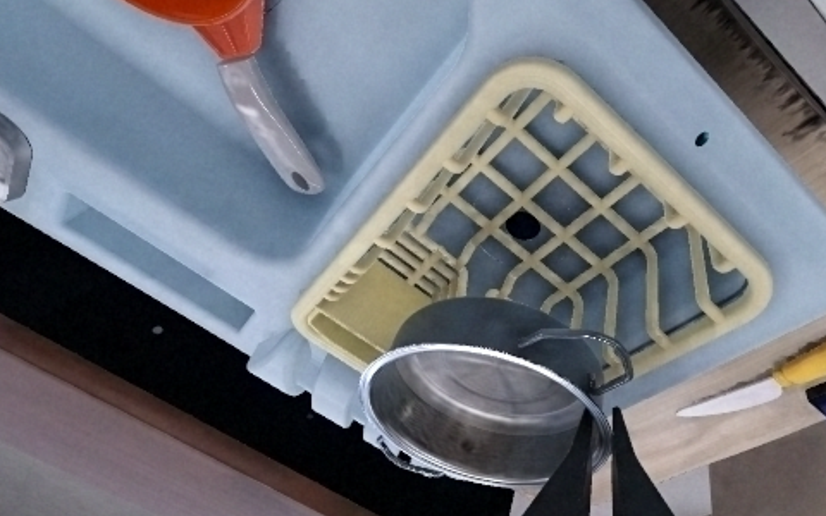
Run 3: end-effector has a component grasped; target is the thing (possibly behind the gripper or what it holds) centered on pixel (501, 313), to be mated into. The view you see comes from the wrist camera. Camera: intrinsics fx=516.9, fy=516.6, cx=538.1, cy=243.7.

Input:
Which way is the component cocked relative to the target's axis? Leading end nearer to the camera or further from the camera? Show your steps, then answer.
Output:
If it were straight, the component would be seen about 52° from end-on
It's seen about 55° from end-on
Its back end leans 55 - 52 = 3° further from the camera, so its leading end points nearer to the camera
=> nearer
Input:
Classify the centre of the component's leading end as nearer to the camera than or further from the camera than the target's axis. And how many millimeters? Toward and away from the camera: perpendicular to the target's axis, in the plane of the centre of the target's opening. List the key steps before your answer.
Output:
Leading end at [500, 364], target at [501, 313]
Gap along the axis ≈ 9.4 mm
Pushed straight in, it lands at [505, 347]
Its miss has a component of 32.0 px further from the camera
Scale that way ≈ 1.54 px/mm
Offset = 32.0 / 1.54 = 20.8 mm
=> 20.8 mm further
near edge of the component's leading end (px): [521, 300]
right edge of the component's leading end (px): [595, 392]
